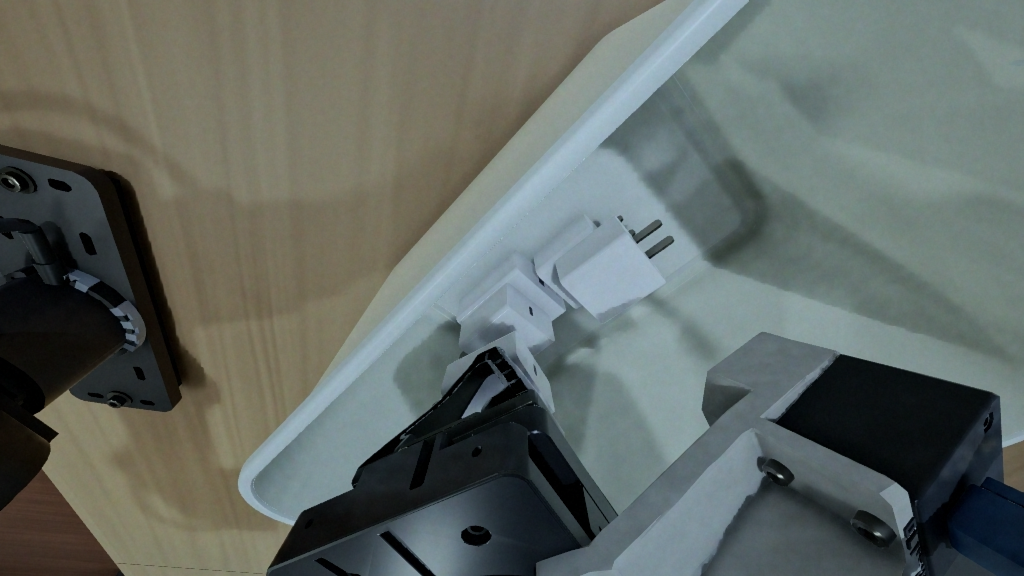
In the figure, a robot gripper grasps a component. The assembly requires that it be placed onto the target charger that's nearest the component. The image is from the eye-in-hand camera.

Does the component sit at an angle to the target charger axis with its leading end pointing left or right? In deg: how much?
1 degree right
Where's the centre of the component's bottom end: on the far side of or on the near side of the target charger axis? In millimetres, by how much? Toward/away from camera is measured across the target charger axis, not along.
1.5 mm to the far side
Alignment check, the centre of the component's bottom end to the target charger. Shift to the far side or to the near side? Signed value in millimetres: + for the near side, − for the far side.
1.5
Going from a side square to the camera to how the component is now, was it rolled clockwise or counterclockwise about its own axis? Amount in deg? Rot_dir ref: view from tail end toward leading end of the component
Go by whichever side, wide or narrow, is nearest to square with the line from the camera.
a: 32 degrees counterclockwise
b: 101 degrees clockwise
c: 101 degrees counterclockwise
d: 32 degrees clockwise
a
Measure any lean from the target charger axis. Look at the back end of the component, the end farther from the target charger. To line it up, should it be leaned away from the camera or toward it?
Away
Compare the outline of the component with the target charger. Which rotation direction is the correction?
Counterclockwise
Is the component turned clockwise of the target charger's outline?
Yes.
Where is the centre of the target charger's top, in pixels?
(506, 345)
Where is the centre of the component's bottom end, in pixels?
(499, 373)
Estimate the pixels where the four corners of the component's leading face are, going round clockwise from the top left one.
(448, 364), (515, 329), (549, 381), (484, 413)
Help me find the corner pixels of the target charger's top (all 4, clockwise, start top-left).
(458, 349), (508, 306), (555, 342), (505, 379)
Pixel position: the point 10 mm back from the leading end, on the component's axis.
(499, 384)
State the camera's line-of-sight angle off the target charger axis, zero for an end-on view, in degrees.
43
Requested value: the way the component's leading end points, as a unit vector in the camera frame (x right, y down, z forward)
[-0.02, -0.35, 0.94]
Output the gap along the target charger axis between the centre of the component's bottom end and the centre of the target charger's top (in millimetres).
19.9
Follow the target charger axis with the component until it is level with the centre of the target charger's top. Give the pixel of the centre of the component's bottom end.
(499, 347)
